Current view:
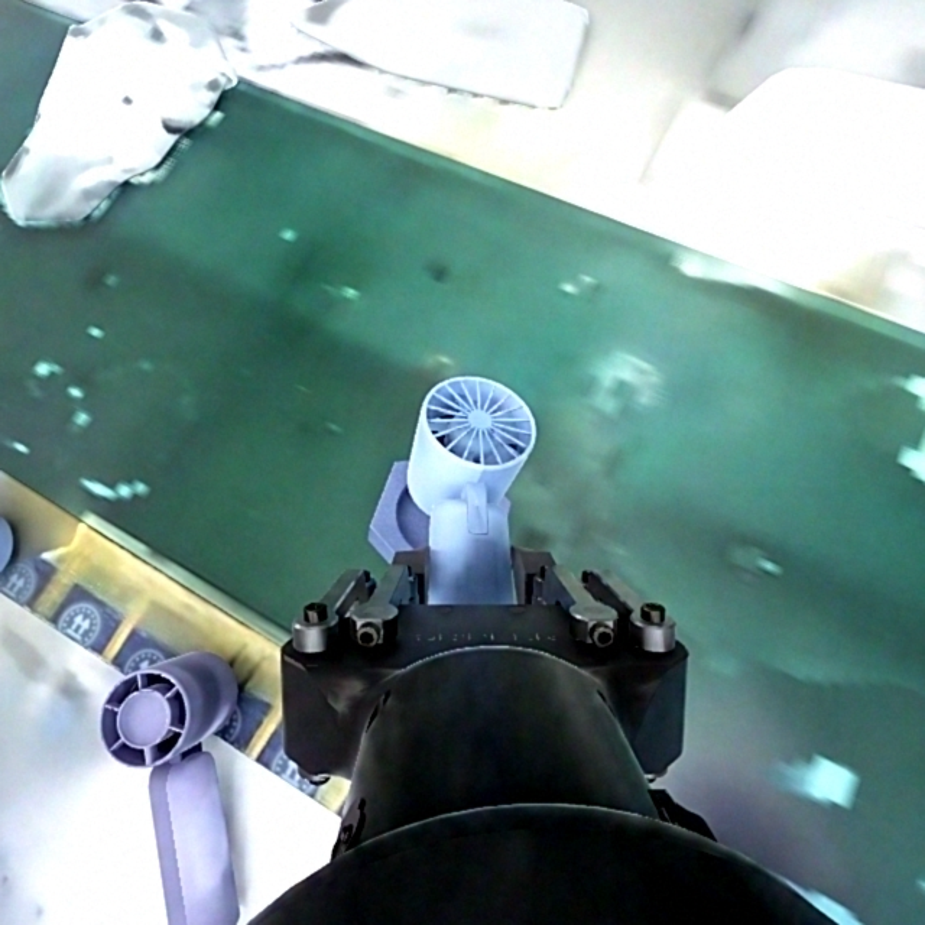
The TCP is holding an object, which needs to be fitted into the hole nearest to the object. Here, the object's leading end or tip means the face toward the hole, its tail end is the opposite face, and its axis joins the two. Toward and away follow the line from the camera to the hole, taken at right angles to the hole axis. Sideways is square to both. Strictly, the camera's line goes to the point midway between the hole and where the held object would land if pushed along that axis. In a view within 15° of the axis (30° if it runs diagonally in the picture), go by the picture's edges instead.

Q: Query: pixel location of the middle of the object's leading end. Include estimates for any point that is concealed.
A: (454, 483)
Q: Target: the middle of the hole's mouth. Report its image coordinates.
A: (443, 513)
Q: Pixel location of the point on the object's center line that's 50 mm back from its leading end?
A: (477, 426)
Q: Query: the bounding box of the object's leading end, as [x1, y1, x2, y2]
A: [407, 444, 500, 525]
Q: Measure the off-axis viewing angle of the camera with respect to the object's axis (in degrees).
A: 35°
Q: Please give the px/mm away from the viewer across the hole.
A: 1.6
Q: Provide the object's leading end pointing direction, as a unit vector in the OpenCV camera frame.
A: [-0.23, 0.56, 0.80]
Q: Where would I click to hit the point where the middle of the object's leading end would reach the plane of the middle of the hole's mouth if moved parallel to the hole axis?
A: (444, 504)
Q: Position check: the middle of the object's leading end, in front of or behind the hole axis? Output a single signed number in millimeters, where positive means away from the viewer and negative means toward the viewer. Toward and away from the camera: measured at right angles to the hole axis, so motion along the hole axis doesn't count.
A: 5.4
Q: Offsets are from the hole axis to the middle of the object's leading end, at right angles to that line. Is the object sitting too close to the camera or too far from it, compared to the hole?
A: Too far
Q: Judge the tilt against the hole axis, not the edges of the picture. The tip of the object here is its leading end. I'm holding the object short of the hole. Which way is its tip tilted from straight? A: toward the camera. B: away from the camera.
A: A
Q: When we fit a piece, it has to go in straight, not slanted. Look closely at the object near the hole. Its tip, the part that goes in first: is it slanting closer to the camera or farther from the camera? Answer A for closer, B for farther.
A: A
